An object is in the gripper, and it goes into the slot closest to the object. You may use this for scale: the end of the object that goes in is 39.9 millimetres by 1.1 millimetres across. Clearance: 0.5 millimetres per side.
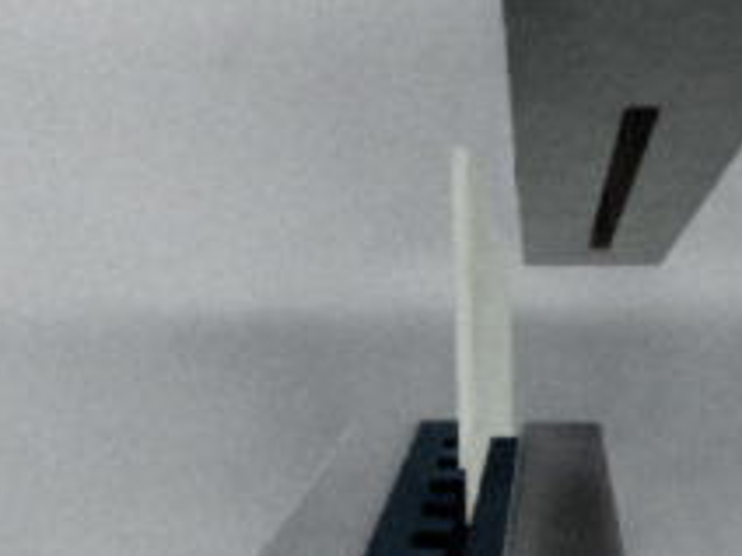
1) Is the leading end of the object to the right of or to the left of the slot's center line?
left

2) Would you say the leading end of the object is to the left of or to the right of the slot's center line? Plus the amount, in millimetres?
left, 9.6 mm

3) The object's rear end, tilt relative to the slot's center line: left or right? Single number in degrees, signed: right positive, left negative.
-1

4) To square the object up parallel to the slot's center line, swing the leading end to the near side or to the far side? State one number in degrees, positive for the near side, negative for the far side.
-1

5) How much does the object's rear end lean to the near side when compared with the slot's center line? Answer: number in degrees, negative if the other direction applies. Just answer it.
-1

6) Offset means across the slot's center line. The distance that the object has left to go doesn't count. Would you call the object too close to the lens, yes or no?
No

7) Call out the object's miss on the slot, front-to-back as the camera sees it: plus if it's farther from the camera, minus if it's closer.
+2.2 mm

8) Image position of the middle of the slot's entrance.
(614, 197)

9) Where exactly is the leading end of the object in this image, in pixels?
(488, 217)

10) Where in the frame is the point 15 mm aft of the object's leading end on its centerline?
(492, 419)

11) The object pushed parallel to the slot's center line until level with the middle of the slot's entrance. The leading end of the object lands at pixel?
(487, 205)

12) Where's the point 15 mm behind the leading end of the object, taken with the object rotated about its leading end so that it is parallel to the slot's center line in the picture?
(495, 419)
